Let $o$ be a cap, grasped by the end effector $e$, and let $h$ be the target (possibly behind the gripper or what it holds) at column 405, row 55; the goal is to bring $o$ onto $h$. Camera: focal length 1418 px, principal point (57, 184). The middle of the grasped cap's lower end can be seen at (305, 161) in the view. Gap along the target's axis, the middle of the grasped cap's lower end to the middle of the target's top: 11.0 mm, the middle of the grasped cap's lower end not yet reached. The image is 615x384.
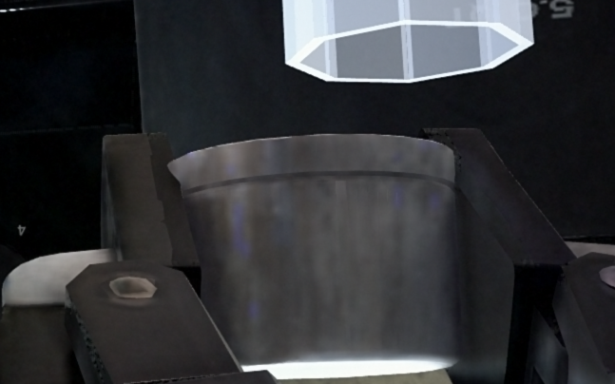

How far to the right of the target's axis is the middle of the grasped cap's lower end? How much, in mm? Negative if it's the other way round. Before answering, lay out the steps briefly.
Leading end at (305, 161), target at (405, 55)
Gap along the axis ≈ 11.0 mm
Pushed straight on, it lands at (300, 65)
Its miss has a component of 105.9 px to the left
Scale that way ≈ 9.12 px/mm
Offset = 105.9 / 9.12 = 11.6 mm
Final answer: -11.6
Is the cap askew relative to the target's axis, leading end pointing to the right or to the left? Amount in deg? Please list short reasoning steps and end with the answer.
Leading end at (305, 161)
20 mm back along its center line: (317, 340)
If it were straight, that would be at (315, 340)
The difference has a component of 1.8 px to the right
At about 9.3 px/mm, that's 1.8 / 9.3 = 0.2 mm
Its tail end leans asin(0.2 / 20) = 1° that way, so its leading end points to the left
Final answer: 1 degree left
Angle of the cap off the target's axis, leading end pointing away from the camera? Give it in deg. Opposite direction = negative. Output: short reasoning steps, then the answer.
Leading end at (305, 161)
20 mm back along its center line: (317, 340)
If it were straight, that would be at (315, 340)
The difference has a component of 0.1 px nearer to the camera
At about 0.79 px/mm, that's 0.1 / 0.79 = 0.1 mm
Its tail end leans asin(0.1 / 20) = 0° that way
Final answer: 0
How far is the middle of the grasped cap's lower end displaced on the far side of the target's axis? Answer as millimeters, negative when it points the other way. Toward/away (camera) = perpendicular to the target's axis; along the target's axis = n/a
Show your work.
Leading end at (305, 161), target at (405, 55)
Gap along the axis ≈ 11.0 mm
Pushed straight on, it lands at (300, 65)
Its miss has a component of 2.2 px further from the camera
Scale that way ≈ 2.37 px/mm
Offset = 2.2 / 2.37 = 0.9 mm
Final answer: 0.9
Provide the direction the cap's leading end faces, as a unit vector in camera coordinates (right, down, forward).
[-0.03, -0.98, 0.20]
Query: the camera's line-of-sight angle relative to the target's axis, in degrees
75
